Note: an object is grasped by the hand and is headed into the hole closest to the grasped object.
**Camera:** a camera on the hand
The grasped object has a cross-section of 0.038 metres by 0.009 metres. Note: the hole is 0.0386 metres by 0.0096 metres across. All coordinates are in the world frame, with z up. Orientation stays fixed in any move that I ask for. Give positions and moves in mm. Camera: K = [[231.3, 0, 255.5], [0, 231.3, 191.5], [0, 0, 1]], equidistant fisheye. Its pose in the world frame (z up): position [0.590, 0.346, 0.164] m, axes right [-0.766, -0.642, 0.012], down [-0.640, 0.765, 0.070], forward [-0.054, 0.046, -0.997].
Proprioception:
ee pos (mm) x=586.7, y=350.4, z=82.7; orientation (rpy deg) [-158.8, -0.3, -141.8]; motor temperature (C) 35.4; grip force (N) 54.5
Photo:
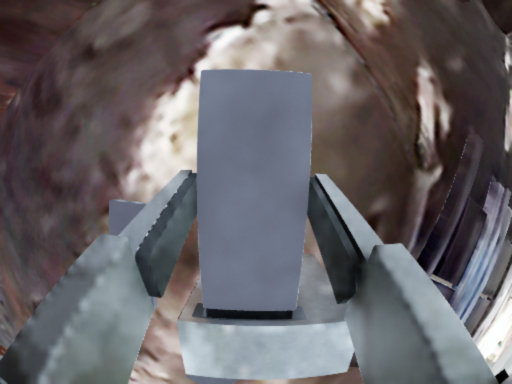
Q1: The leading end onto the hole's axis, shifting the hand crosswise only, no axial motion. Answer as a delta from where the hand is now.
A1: x=0.1, y=0.1, z=0.6
